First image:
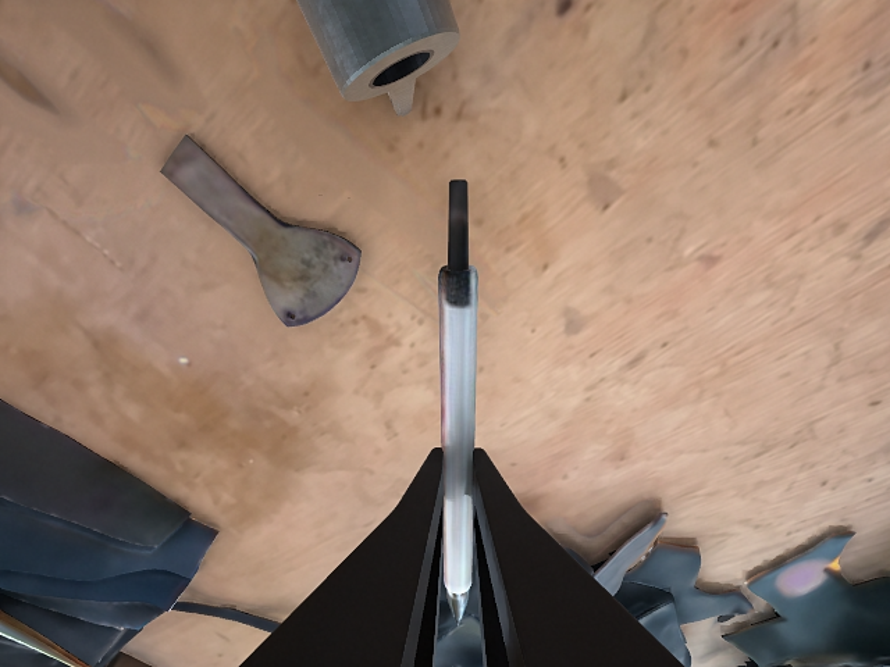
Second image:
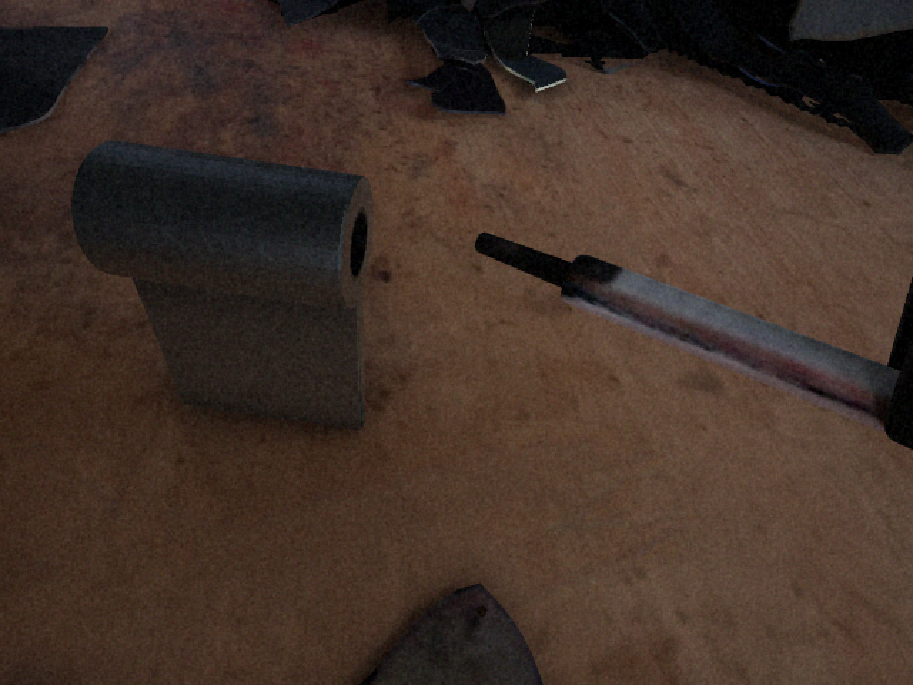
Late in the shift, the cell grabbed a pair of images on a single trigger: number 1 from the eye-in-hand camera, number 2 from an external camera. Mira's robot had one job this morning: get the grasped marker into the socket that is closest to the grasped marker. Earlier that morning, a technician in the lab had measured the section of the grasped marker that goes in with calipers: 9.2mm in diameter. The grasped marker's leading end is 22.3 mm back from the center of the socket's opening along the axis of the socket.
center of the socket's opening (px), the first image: (401, 70)
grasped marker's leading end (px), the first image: (458, 179)
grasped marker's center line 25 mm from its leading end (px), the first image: (458, 295)
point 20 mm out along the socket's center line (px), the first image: (443, 173)
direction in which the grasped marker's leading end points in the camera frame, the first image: [-0.01, -0.92, -0.39]
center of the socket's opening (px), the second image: (359, 244)
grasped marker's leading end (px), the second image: (478, 240)
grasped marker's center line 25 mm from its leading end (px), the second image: (604, 289)
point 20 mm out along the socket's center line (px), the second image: (463, 259)
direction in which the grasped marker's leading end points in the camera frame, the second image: [-0.87, -0.40, 0.30]
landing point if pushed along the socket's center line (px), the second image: (361, 224)
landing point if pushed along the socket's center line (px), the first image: (411, 59)
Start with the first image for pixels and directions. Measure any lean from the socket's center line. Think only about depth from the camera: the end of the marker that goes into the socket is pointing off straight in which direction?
Away from the camera
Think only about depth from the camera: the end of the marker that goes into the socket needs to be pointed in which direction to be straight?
Toward the camera
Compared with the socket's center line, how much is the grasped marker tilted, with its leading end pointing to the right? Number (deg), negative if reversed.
23
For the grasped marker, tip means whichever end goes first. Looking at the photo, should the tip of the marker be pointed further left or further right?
It should be pointed further left.
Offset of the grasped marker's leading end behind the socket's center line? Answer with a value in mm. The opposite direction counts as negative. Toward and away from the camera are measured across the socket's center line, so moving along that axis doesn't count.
-3
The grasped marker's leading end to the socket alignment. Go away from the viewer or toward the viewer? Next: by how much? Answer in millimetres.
3 mm away
